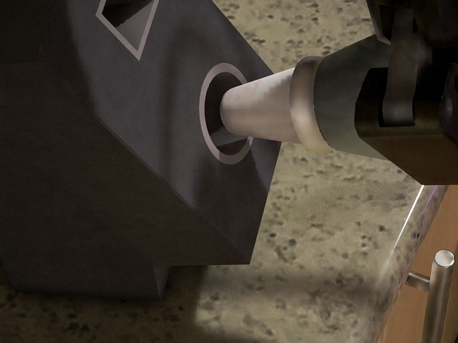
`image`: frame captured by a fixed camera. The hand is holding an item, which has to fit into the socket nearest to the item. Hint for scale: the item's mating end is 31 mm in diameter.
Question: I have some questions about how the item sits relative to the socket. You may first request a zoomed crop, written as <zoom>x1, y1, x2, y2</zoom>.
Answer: <zoom>190, 0, 410, 220</zoom>
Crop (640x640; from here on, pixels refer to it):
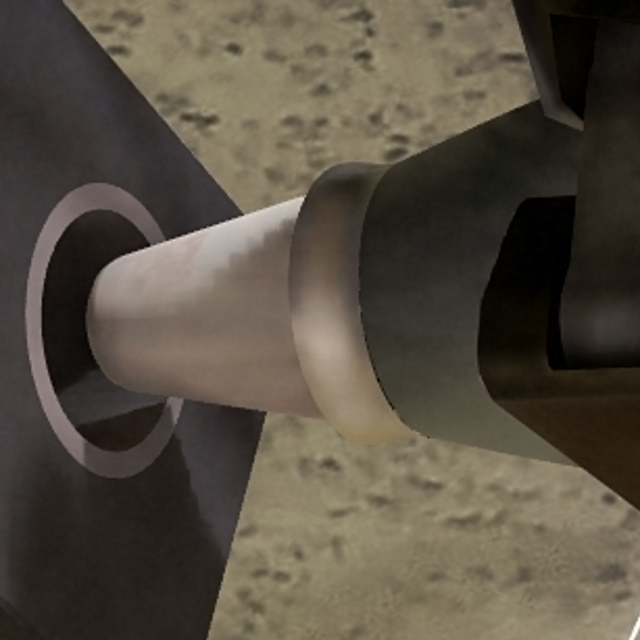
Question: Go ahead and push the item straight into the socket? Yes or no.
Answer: Yes. It's lined up and straight, so slide it straight in.
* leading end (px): (111, 325)
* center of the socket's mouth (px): (109, 330)
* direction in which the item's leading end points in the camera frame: [-0.85, 0.05, 0.53]
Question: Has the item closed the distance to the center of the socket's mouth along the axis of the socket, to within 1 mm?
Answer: yes
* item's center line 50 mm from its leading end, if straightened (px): (437, 297)
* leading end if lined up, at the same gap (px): (111, 330)
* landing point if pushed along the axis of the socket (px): (109, 325)
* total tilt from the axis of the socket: 1°
